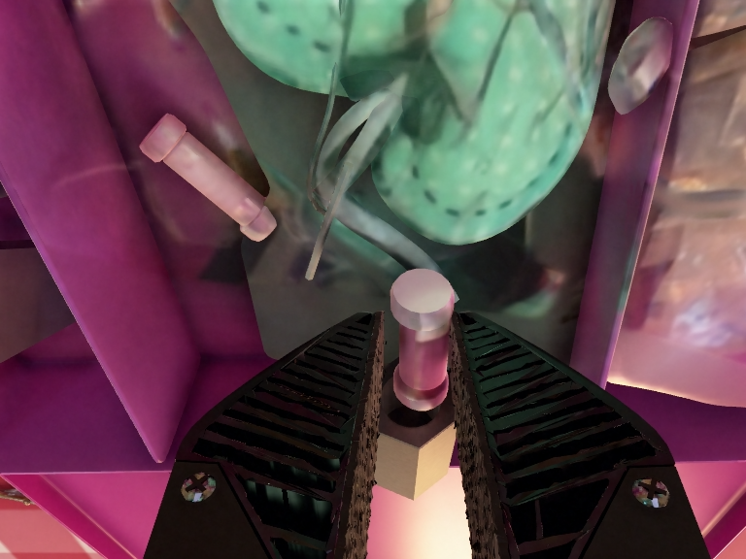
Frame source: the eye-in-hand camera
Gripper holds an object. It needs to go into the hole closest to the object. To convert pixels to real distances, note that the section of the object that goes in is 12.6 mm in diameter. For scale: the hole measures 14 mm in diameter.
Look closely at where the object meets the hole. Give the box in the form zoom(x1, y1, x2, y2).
zoom(330, 270, 530, 470)
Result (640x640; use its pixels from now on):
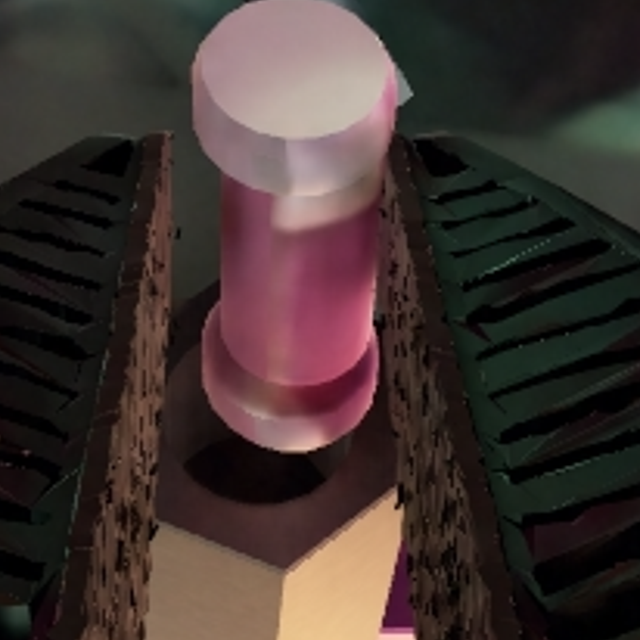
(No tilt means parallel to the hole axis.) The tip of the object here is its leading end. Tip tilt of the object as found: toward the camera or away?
As found, the tip is tilted 6° toward the camera.
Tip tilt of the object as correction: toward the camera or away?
As correction, the tip should be tilted 6° away from the camera.
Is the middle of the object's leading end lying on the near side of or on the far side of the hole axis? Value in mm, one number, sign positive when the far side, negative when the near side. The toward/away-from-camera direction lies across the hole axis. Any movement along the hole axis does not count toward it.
2.1
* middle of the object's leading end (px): (288, 381)
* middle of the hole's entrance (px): (258, 412)
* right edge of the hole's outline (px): (355, 422)
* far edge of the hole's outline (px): (265, 324)
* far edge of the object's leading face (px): (293, 308)
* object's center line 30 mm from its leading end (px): (314, 127)
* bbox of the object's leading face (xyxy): [202, 309, 374, 458]
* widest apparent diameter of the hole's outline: 193 px
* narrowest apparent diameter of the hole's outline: 177 px
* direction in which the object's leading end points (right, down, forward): [0.00, 0.65, 0.76]
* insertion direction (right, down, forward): [0.02, 0.56, 0.83]
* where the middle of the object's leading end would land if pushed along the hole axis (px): (287, 389)
